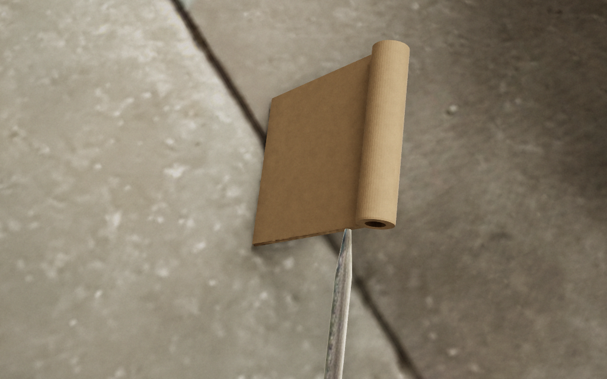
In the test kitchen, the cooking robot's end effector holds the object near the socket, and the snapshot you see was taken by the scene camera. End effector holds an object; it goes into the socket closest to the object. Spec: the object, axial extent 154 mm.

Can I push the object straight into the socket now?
Not yet. Move the object 8.0 mm right and 6.1 mm toward the camera. Then slide it straight in.
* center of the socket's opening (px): (375, 224)
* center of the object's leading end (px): (348, 229)
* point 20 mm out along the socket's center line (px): (369, 291)
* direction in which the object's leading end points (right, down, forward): [0.12, -0.95, 0.30]
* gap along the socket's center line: 0.9 mm
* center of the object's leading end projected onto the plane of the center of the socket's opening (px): (348, 226)
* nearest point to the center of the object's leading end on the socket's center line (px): (375, 227)
